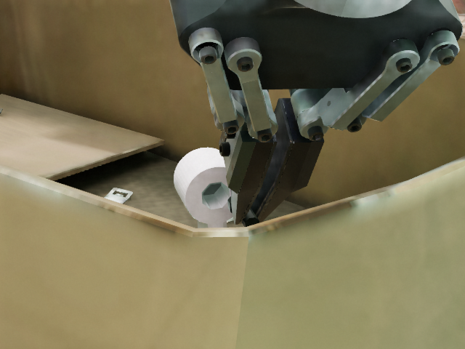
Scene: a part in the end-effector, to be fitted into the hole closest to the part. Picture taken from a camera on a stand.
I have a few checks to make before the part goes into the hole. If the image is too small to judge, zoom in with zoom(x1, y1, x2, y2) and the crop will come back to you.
zoom(200, 130, 320, 250)
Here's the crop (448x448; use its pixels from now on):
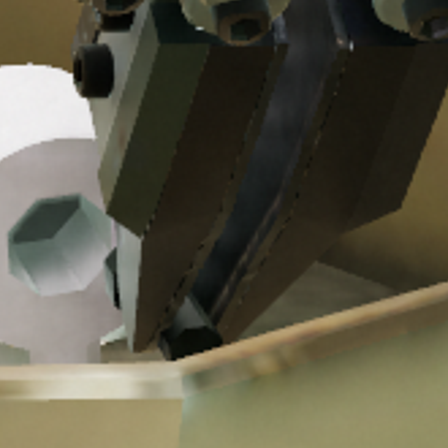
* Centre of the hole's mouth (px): (60, 245)
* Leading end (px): (143, 269)
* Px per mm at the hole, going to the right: 9.3
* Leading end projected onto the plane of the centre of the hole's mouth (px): (135, 256)
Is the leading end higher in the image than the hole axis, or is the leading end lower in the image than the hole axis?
Lower
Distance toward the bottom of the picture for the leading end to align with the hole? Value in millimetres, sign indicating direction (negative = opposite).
-2.4
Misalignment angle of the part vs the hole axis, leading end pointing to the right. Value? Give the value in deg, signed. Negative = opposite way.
1
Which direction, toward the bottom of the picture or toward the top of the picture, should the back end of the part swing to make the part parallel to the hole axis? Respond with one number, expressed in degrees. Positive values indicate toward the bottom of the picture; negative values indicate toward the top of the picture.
2
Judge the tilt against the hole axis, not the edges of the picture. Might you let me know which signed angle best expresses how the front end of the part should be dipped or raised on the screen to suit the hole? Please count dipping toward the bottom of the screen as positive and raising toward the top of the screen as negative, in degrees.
-2°
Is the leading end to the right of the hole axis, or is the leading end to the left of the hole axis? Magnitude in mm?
Right, 8.2 mm
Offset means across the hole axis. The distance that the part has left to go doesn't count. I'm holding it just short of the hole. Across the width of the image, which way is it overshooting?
To the right.
